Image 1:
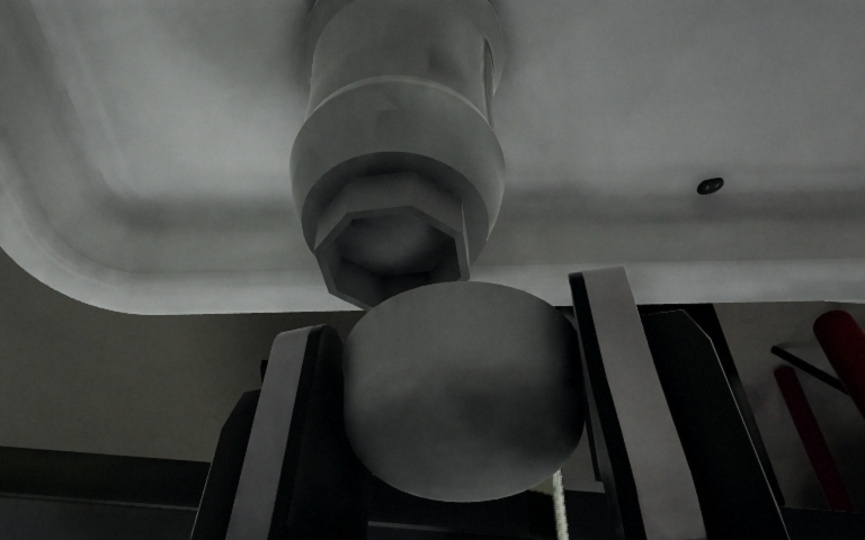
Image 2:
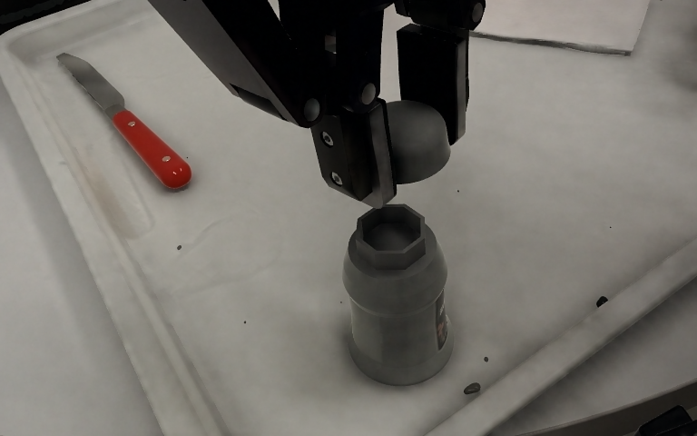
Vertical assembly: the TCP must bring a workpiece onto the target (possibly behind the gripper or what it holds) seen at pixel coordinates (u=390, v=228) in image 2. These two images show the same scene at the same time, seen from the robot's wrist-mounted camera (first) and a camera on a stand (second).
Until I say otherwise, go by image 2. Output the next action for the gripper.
Shift the workpiece 5.6 mm to the left and 9.6 mm nearer to the camera. Then push it straight on.
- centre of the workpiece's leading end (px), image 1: (462, 368)
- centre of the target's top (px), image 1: (393, 265)
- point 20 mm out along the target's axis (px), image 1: (388, 365)
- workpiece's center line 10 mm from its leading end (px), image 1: (464, 433)
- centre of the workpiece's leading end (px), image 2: (401, 152)
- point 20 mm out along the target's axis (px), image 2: (386, 184)
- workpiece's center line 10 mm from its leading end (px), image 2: (399, 127)
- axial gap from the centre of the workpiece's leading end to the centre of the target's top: 24.4 mm
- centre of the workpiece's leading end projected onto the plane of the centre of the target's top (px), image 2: (405, 207)
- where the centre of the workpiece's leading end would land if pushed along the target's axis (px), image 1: (457, 241)

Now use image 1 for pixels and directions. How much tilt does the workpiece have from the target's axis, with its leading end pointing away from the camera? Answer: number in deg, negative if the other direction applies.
2.2

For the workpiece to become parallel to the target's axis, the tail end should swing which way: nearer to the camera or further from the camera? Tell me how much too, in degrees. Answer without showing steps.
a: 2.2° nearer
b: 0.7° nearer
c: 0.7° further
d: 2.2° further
d
